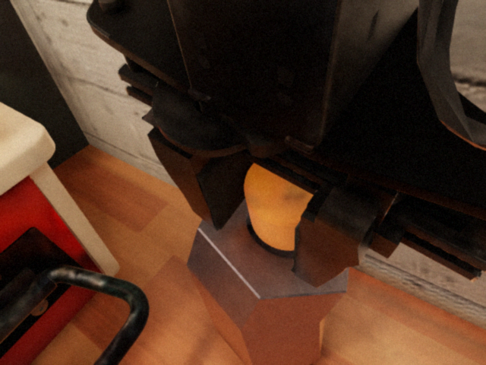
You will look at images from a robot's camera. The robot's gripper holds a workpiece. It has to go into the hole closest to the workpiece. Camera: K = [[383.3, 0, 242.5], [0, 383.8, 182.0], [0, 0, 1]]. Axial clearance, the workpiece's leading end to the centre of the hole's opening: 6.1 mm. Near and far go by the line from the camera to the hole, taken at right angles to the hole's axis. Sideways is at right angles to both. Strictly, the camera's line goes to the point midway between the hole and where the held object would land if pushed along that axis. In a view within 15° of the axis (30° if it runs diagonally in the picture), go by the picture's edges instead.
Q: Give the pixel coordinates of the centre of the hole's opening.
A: (281, 226)
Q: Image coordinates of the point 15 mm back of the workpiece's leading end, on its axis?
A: (287, 198)
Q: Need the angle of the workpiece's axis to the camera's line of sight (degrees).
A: 23
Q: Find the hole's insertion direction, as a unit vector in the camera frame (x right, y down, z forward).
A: [-0.26, 0.69, 0.68]
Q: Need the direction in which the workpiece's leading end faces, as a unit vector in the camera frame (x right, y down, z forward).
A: [0.11, 0.47, 0.88]
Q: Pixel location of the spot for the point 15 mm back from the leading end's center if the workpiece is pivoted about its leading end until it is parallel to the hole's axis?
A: (302, 188)
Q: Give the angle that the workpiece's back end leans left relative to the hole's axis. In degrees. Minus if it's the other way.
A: 11
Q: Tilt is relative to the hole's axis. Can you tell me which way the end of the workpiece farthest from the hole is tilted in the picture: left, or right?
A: Left
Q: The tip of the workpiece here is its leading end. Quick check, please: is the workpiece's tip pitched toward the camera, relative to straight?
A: No
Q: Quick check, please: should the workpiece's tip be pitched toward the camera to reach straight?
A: Yes
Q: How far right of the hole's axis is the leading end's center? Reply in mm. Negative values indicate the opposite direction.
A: 0.1
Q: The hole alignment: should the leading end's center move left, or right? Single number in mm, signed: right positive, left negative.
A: -0.1
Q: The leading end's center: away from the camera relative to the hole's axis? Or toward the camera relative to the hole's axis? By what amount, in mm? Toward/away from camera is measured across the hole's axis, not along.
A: 0.4 mm away
